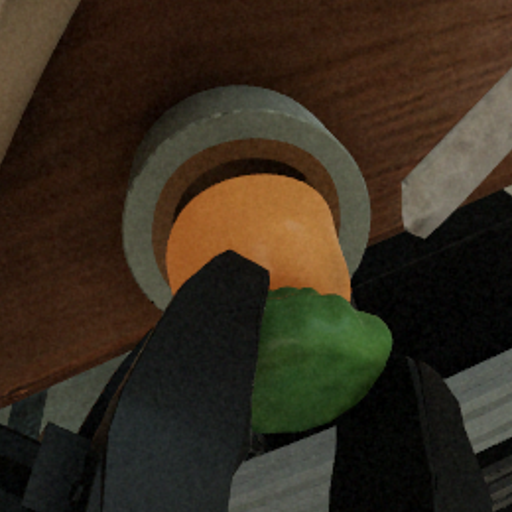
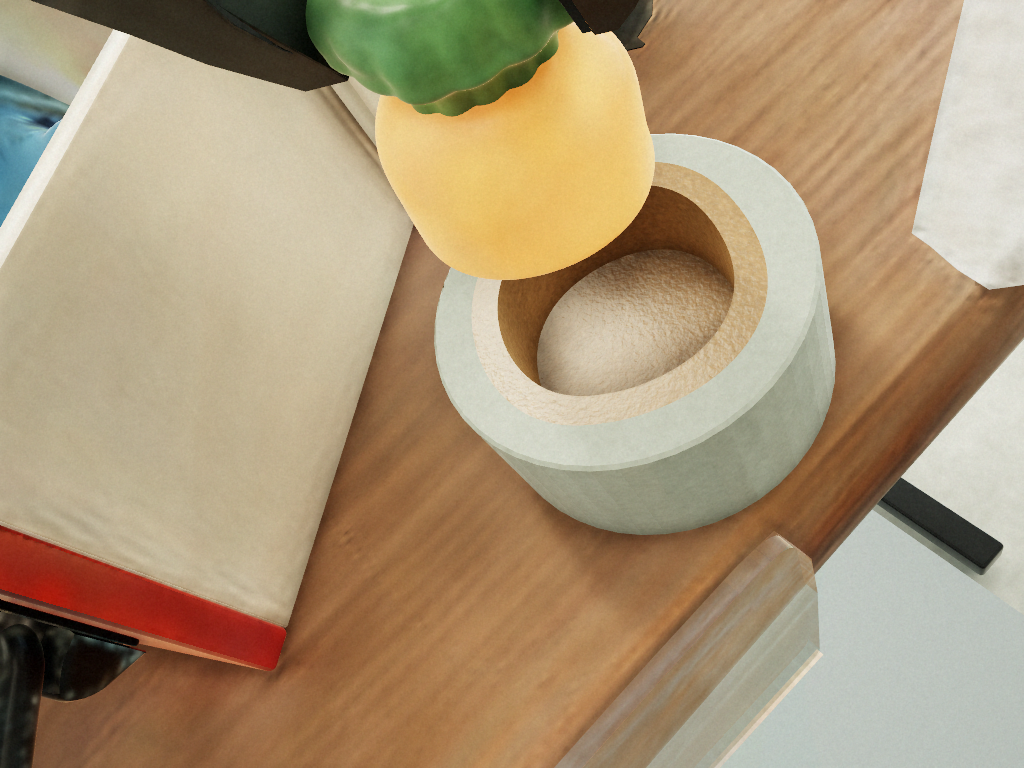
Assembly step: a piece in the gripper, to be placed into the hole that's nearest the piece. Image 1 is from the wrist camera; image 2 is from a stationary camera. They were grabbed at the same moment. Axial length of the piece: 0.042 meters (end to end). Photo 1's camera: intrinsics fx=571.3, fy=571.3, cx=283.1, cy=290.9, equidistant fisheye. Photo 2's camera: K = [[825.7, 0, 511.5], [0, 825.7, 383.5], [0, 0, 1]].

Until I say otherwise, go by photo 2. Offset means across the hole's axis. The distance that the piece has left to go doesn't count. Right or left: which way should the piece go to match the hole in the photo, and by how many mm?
Right, 2.5 mm
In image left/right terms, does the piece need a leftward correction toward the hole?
No
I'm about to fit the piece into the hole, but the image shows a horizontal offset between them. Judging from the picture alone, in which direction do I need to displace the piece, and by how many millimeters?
Right, 2.5 mm.
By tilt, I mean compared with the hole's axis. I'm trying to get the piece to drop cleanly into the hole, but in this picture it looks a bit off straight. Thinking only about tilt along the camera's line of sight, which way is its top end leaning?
Toward the camera
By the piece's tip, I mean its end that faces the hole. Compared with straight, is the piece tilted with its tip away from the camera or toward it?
It's tilted with its tip away from the camera.
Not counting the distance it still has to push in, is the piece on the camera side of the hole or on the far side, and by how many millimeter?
On the far side, 7.5 mm.
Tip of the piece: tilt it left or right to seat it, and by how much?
Right by 3.2°
